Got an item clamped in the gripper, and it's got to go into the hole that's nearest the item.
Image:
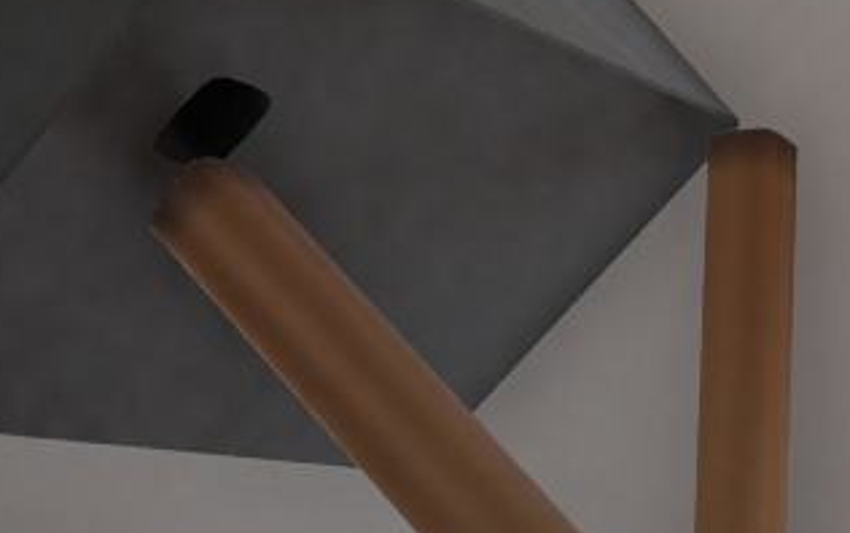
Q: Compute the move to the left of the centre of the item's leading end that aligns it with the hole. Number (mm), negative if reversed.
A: -4.2
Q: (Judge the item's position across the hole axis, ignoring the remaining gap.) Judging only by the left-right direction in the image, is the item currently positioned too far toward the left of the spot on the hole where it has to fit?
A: Yes
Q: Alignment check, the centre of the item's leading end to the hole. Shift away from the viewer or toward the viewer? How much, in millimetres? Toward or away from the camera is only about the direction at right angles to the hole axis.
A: Toward, 3.1 mm
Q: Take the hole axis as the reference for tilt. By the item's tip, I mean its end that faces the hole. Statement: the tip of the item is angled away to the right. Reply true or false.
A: false
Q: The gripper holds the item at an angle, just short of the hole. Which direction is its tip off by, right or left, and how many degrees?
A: Left, 5 degrees
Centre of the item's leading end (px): (196, 193)
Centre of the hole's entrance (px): (213, 123)
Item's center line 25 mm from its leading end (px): (389, 410)
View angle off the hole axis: 54 deg
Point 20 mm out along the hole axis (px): (349, 308)
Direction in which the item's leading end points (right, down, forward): [-0.65, -0.66, 0.38]
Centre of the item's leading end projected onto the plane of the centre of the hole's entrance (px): (182, 173)
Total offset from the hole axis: 5.2 mm
